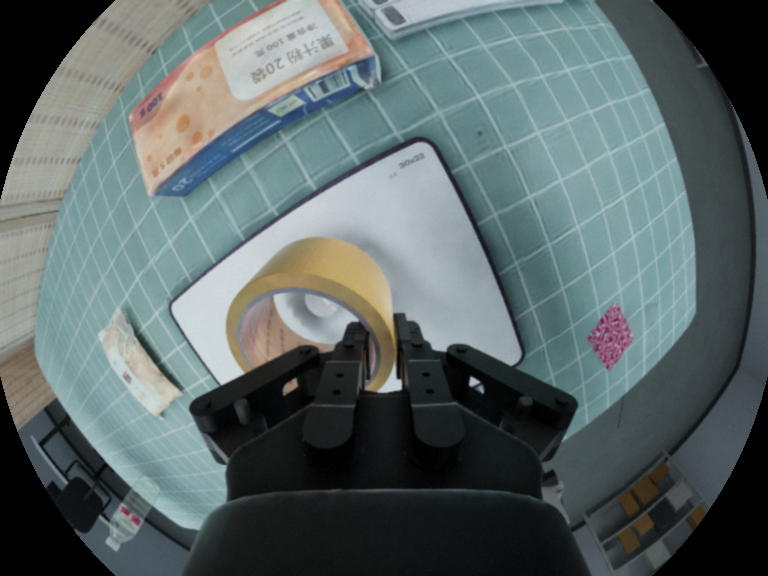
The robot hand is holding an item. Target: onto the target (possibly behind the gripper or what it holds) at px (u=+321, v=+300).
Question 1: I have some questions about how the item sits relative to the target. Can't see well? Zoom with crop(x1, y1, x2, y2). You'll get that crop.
crop(220, 200, 430, 410)
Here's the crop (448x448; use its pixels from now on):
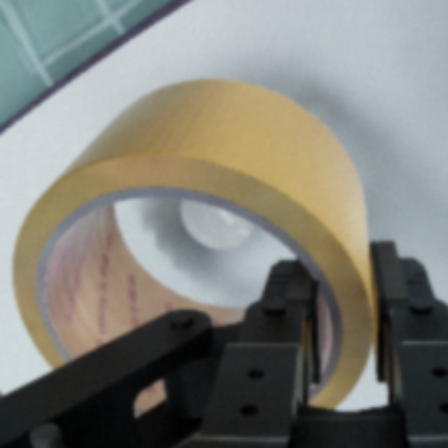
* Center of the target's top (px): [216, 214]
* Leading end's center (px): [221, 217]
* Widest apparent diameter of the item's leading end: 284 px
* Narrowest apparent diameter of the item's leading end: 243 px
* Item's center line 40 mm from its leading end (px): [195, 291]
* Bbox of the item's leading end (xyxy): [87, 77, 366, 328]
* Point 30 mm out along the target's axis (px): [196, 245]
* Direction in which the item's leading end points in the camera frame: [-0.01, -0.45, 0.89]
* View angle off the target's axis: 23°
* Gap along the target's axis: 18.3 mm
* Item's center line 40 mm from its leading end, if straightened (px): [190, 267]
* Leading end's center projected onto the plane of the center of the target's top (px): [231, 201]

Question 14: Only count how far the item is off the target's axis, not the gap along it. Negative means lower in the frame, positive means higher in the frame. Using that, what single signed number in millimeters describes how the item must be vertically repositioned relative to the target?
-5.3 mm

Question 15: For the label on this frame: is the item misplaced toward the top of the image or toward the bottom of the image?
Top

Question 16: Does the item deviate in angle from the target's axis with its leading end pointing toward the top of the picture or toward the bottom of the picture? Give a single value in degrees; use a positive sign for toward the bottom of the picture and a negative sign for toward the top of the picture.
-11

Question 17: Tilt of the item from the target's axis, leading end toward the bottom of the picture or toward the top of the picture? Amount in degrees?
Up, 11°
